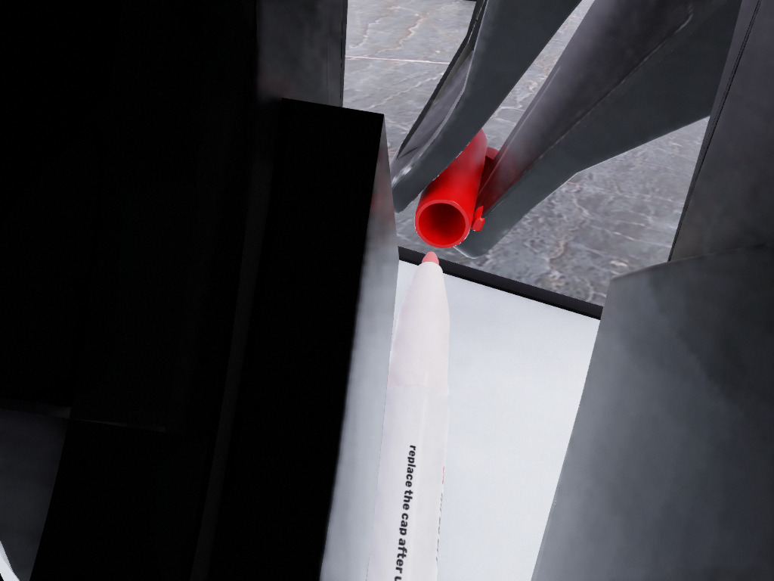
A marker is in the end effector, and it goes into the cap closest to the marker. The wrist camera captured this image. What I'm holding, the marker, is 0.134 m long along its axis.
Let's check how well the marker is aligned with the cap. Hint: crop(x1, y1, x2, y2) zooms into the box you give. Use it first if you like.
crop(310, 140, 550, 380)
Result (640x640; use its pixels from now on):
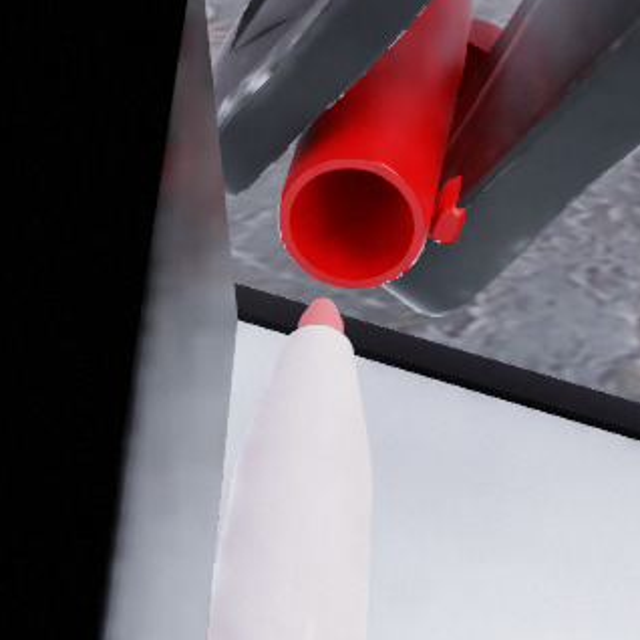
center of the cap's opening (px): (351, 224)
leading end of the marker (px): (324, 304)
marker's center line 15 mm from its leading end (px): (304, 472)
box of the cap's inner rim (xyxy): [289, 167, 414, 280]
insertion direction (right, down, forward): [0.18, -0.54, 0.83]
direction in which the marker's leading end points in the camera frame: [0.12, -0.69, 0.72]
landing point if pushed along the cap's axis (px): (351, 202)
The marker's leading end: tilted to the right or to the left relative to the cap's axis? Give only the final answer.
left
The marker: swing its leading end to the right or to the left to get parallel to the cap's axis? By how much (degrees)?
5° right
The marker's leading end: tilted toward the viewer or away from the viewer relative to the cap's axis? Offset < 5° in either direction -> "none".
toward
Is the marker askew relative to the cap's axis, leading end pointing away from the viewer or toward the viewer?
toward
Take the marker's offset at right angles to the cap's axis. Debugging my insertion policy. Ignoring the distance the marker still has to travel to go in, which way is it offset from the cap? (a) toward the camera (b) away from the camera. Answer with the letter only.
a
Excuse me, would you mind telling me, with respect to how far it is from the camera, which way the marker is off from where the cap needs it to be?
Too near the camera
